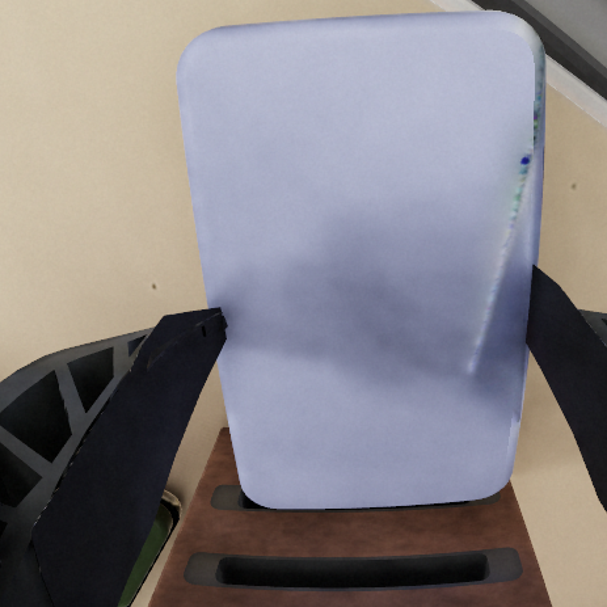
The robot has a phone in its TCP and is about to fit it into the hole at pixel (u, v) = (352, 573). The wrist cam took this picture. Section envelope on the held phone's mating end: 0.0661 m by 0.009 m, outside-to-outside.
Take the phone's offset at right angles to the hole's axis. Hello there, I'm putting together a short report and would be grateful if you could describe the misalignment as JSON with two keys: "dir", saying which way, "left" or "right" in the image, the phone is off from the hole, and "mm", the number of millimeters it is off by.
{"dir": "right", "mm": 6.5}

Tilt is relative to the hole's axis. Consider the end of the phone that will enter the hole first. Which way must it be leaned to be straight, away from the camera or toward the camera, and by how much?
Toward the camera, 10°

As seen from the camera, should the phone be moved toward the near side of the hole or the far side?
near
